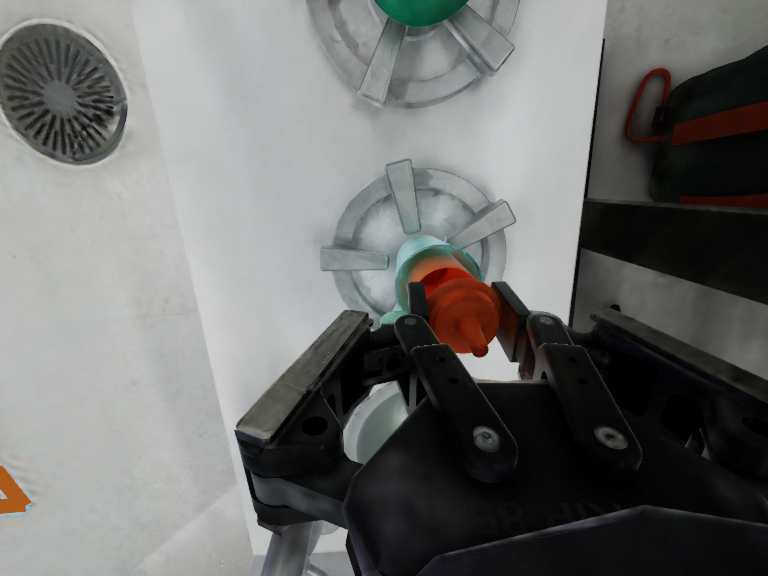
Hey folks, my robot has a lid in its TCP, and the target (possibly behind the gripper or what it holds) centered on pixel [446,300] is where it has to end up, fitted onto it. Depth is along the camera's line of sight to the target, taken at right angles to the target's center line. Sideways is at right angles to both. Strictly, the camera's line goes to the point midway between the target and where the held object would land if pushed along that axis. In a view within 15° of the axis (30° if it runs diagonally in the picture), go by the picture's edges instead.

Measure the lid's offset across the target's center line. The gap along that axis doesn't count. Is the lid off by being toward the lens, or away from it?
Away from the lens, 2.0 mm.
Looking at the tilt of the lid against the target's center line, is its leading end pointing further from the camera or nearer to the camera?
nearer
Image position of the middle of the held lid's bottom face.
[460, 314]
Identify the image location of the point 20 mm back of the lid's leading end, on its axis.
[473, 337]
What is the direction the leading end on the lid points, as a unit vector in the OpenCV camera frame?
[-0.04, -0.38, 0.93]
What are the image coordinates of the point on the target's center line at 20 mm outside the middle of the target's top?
[454, 315]
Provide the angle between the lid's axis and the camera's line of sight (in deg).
30°
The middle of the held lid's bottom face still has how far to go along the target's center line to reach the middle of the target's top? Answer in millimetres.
17.7 mm
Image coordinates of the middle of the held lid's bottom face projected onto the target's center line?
[453, 313]
